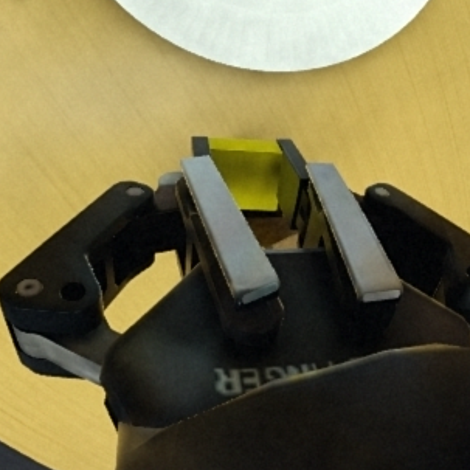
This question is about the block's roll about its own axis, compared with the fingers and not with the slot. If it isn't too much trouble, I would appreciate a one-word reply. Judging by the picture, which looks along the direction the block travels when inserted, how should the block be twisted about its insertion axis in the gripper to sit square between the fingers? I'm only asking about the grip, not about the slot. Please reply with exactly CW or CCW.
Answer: CCW
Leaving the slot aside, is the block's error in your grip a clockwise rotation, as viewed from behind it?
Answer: Yes
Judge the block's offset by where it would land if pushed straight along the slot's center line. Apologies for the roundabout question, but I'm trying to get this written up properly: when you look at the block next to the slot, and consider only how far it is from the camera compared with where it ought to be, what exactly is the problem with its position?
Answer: It's too close to the camera
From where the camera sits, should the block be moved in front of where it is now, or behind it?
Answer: behind
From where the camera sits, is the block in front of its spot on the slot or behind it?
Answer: in front
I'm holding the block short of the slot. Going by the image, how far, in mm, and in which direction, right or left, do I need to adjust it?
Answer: 6.6 mm, right
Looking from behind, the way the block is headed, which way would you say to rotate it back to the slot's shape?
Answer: Counterclockwise.
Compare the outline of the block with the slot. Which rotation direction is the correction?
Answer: Counterclockwise
